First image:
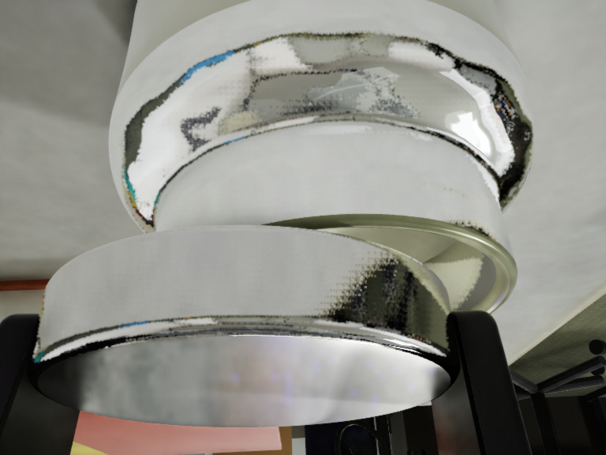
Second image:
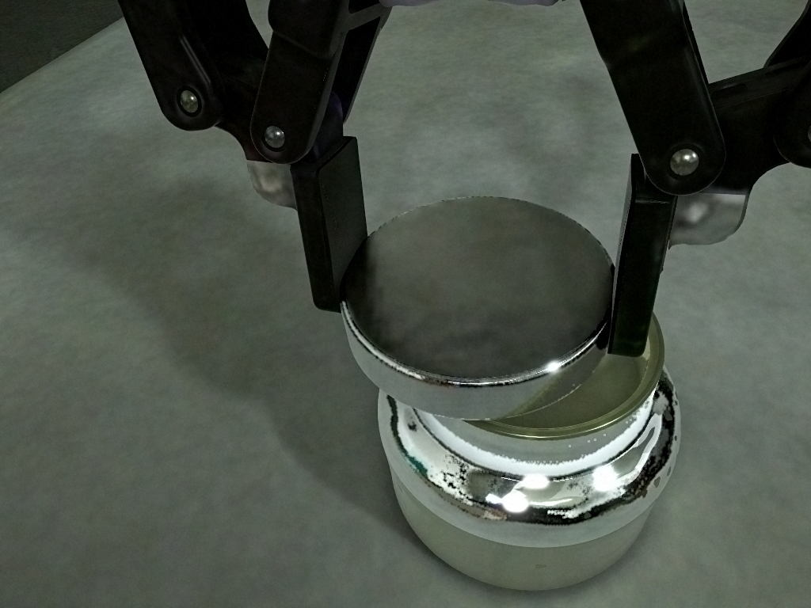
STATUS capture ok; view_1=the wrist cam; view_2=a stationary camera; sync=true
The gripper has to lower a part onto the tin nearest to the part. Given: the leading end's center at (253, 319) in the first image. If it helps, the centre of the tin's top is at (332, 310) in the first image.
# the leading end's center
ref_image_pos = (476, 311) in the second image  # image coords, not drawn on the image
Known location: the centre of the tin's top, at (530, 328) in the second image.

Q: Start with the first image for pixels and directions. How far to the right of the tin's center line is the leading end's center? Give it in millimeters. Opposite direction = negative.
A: -13.5
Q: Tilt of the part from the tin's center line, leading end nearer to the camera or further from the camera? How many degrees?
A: 0°
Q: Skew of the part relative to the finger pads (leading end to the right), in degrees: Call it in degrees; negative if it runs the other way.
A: -1
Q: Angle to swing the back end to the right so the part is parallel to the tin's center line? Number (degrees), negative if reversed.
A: 1
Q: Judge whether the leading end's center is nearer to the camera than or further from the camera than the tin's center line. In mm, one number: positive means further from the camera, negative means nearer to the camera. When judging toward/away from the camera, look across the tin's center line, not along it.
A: -1.3
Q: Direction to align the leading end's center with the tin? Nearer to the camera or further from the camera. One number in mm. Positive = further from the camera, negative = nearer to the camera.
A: 1.3
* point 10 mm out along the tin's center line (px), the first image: (337, 369)
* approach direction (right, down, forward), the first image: [-0.05, -0.87, 0.50]
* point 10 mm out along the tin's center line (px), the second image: (533, 298)
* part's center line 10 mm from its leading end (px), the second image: (475, 281)
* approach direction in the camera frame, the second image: [0.08, 0.71, 0.70]
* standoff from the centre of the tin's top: 1.3 mm
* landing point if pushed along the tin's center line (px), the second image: (476, 315)
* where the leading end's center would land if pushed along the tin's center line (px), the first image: (253, 311)
